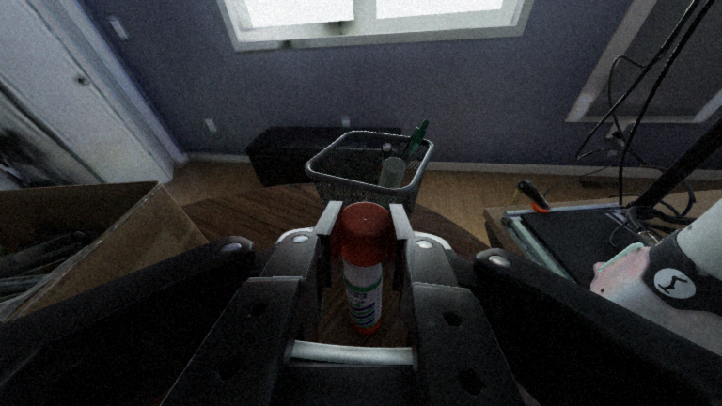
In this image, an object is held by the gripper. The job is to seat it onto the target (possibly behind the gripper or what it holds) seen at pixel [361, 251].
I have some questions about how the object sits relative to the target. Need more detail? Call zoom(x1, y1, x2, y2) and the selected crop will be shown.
zoom(310, 200, 420, 310)
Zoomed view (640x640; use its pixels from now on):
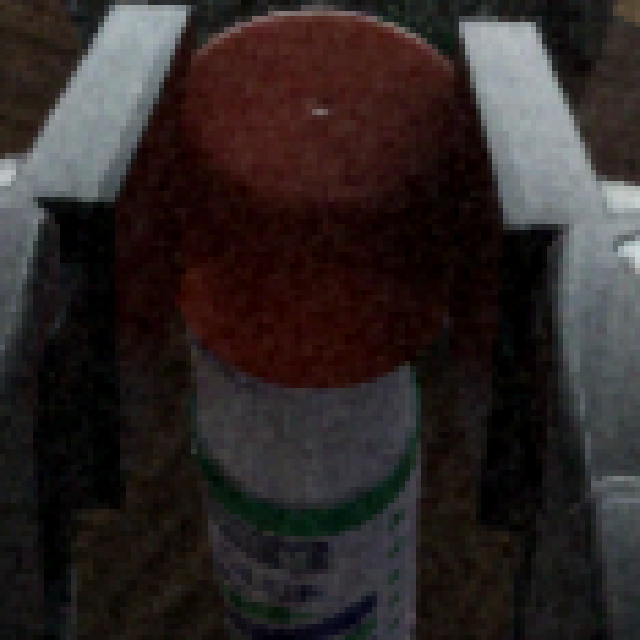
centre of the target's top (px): (298, 299)
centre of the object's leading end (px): (313, 268)
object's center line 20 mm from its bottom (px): (320, 115)
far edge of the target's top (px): (293, 212)
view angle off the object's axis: 38°
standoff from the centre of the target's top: 12 mm
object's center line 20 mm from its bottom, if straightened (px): (305, 115)
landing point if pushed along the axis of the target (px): (317, 345)
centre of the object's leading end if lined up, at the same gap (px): (293, 222)

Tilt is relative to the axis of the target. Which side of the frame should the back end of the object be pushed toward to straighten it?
Left

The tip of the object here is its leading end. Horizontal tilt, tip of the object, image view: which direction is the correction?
Right

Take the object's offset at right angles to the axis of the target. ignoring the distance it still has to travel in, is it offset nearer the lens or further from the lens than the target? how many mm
nearer the lens, 6 mm

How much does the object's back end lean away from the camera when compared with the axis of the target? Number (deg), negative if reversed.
0

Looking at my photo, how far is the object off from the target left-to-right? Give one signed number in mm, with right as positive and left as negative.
+2 mm

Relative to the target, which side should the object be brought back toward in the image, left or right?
Left
